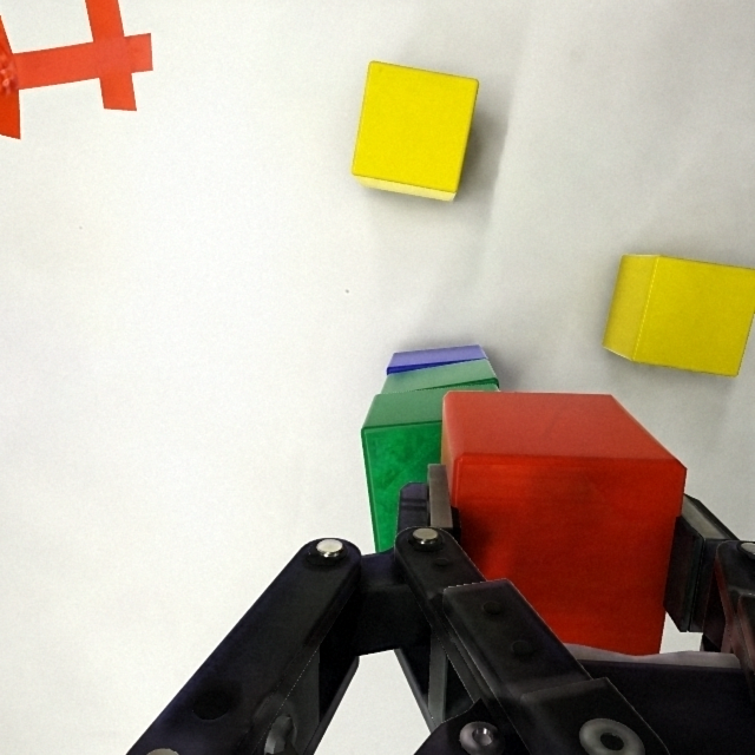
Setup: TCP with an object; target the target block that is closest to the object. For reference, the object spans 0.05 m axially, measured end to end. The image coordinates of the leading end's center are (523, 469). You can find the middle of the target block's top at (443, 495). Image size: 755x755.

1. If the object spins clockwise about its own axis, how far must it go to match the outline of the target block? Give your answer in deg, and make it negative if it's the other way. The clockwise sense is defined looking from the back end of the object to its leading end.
-7

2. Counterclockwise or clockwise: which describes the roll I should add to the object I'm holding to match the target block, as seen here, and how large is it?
Counterclockwise, 7°.

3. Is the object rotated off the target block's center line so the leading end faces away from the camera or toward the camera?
Toward

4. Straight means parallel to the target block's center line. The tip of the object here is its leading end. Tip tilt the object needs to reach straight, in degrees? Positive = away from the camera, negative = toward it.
+5°

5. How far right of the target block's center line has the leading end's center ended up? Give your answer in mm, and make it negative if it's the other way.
26

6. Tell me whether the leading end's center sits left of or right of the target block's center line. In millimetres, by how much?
Right, 26 mm

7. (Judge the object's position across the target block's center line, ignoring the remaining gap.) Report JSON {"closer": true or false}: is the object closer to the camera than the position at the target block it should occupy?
{"closer": true}

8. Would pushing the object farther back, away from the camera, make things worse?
No

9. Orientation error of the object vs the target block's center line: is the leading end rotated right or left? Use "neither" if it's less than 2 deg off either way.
neither

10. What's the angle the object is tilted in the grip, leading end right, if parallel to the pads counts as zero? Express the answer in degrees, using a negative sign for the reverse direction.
0

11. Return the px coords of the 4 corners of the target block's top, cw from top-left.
(359, 428), (514, 414), (525, 560), (377, 570)

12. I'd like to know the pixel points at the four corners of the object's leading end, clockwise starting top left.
(443, 388), (616, 392), (598, 545), (437, 539)

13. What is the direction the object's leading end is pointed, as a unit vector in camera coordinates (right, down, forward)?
[0.06, -0.26, 0.96]

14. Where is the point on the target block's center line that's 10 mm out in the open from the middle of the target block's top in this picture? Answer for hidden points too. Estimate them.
(444, 507)

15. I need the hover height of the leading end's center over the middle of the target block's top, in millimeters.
10 mm

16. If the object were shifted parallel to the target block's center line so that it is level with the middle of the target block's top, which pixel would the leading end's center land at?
(518, 459)
